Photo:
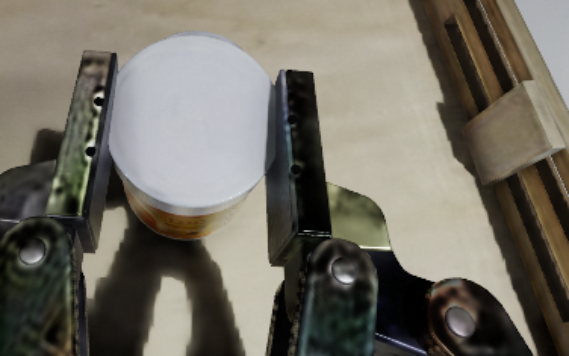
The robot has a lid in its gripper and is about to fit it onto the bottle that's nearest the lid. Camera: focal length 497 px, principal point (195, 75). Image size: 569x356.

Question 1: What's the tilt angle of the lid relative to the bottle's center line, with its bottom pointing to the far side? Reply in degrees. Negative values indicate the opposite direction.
6

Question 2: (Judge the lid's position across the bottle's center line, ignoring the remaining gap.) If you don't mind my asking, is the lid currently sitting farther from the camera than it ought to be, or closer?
closer

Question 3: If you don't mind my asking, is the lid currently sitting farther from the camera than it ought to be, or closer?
closer
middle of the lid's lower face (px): (191, 130)
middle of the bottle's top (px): (198, 79)
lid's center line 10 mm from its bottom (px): (193, 117)
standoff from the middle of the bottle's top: 16 mm
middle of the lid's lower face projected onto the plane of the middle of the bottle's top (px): (188, 153)
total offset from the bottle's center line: 23 mm
